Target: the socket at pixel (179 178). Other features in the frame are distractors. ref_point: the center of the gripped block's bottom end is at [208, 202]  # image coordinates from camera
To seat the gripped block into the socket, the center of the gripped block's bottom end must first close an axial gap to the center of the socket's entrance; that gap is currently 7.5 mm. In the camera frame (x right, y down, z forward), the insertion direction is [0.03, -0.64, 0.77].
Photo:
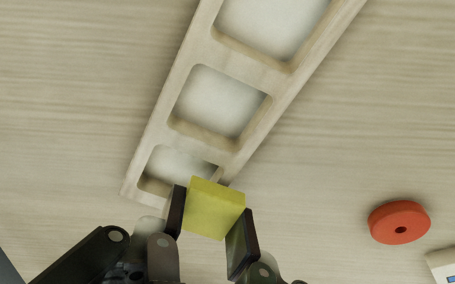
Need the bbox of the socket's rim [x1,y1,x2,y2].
[134, 142, 226, 209]
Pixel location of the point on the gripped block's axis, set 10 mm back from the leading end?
[206, 215]
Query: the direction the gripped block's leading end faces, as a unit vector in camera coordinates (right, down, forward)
[0.03, -0.58, 0.81]
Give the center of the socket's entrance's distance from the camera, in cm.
18.6 cm
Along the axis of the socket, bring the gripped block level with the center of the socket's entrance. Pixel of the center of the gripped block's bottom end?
[209, 192]
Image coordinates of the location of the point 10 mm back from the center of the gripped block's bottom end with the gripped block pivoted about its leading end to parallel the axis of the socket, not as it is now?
[206, 216]
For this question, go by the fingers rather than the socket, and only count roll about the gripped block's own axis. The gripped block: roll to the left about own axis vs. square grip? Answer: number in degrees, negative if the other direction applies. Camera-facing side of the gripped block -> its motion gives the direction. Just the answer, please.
0
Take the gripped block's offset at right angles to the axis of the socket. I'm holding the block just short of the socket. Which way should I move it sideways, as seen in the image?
Left.
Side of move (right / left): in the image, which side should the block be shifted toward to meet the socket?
Left
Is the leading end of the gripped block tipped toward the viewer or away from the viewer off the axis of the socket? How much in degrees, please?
Away, 4 degrees
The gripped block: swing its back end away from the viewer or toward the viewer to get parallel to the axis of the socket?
Away
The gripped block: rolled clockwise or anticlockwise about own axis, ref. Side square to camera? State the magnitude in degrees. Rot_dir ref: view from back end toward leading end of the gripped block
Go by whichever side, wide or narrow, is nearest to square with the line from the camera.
Clockwise, 18 degrees
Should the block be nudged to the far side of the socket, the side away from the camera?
No
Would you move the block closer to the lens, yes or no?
Yes
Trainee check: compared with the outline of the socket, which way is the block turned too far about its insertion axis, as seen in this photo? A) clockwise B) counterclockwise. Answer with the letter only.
B
